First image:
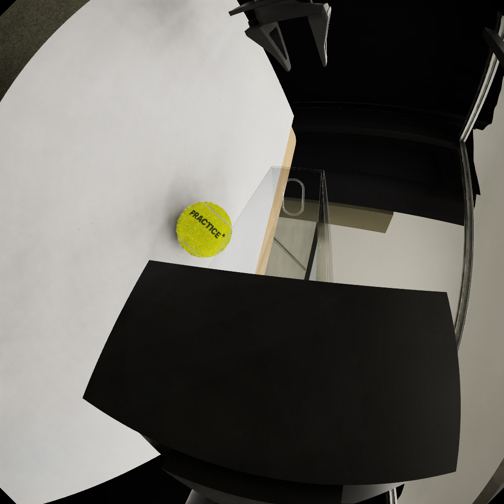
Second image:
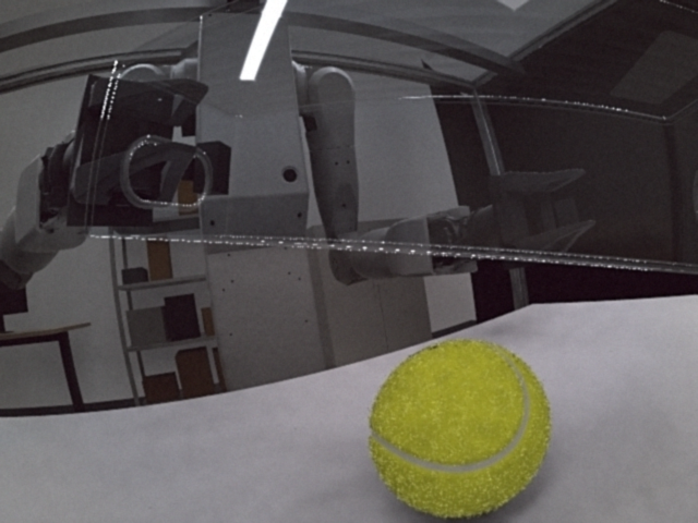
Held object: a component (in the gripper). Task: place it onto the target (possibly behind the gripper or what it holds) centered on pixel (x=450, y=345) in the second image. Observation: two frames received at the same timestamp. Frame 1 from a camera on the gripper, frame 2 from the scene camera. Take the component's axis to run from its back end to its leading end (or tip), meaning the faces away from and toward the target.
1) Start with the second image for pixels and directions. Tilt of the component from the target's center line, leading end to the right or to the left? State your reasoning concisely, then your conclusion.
Leading end at (436, 249)
50 mm back along its center line: (438, 103)
If it were straight, that would be at (407, 110)
The difference has a component of 32.1 px to the right
At about 2.84 px/mm, that's 32.1 / 2.84 = 11.3 mm
Its back end leans asin(11.3 / 50) = 13° that way, so its leading end points to the left
Answer: left
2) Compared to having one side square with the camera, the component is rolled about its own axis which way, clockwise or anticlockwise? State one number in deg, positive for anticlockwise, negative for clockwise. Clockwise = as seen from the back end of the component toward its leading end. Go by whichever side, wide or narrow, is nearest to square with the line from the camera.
-4
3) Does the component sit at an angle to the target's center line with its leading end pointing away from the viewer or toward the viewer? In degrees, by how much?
away, 4°
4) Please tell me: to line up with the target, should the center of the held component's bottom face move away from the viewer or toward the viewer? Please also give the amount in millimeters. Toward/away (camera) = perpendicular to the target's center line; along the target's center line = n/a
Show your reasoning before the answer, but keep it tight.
The second image: leading end at (436, 249), target at (450, 345)
The first image: leading end at (253, 240), target at (226, 233)
Let g be the gap along the axis, d the offset away from the second image's camera, and s the offset to the right in the second image
s ≈ 0.2 mm
In the second image it looks 31.2 mm out along the axis: 0.97 g + 0.24 d = 31.2
In the first image it looks 2.5 mm across the axis (down is positive): -0.78 d - 0.63 s = 2.5
Solving: g = 33.0 mm, d = -3.4 mm
Answer: away, 3.4 mm
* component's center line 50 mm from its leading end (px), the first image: (301, 244)
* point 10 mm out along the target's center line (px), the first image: (234, 235)
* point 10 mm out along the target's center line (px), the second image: (446, 316)
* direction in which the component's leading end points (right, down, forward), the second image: [-0.04, 1.00, 0.07]
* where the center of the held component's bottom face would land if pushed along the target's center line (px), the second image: (450, 347)
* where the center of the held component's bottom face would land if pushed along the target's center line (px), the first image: (227, 236)
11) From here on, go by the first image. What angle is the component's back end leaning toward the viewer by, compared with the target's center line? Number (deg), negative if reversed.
-13
